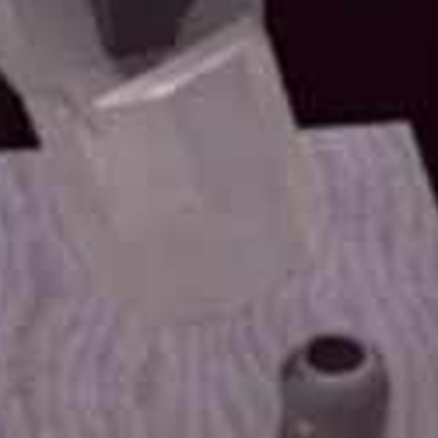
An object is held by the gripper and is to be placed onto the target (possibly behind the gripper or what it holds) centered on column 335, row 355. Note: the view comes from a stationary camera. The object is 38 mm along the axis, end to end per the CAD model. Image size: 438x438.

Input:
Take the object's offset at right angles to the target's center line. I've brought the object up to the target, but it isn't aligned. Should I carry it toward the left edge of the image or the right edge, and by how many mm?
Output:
The right edge, 9 mm
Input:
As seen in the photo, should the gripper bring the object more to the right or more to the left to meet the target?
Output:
It should bring it more to the right.
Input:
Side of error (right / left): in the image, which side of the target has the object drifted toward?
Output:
Left
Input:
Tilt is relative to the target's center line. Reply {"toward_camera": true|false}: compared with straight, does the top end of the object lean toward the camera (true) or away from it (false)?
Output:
{"toward_camera": false}
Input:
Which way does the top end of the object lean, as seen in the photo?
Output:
Left
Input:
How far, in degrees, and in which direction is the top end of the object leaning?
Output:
15.8° to the left
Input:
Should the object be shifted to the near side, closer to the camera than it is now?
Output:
Yes
